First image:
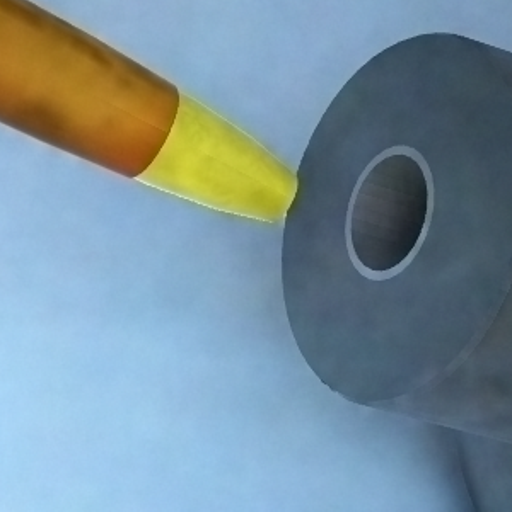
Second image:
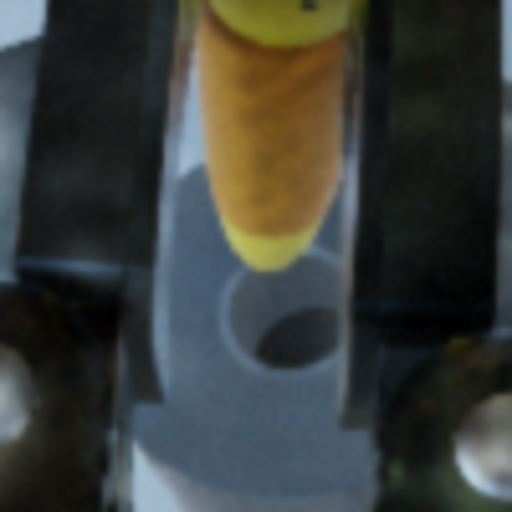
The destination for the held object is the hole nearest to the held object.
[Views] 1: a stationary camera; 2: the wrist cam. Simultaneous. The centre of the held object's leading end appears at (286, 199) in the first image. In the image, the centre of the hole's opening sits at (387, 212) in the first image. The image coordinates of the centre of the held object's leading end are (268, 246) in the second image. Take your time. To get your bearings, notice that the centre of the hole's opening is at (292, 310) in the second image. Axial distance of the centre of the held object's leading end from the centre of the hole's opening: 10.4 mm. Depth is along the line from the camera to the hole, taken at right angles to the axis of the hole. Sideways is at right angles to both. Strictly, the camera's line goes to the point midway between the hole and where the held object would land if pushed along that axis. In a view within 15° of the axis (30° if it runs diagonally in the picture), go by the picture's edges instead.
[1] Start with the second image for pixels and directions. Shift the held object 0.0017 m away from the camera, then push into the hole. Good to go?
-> No. That move goes the wrong way. Swing the held object's rear end 8.7 degrees left and 8.2 degrees away from the camera, pivoting on its leading end. Shift the held object 0.0017 m toward the camera. Then push it straight in.

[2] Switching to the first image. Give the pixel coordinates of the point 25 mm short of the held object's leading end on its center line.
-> (57, 85)

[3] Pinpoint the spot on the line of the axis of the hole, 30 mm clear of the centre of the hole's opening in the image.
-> (109, 129)

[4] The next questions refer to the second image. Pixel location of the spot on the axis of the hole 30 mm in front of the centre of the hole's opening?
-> (228, 160)

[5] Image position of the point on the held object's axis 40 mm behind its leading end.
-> (280, 42)

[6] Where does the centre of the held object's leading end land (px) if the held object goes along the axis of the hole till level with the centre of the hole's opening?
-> (288, 293)

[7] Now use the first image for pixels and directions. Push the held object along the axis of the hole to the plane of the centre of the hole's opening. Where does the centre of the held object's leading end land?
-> (379, 226)

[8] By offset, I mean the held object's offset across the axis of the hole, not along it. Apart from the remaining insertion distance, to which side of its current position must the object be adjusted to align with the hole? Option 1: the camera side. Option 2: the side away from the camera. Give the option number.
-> 1

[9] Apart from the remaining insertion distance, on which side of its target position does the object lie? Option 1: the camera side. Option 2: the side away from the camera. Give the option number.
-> 2
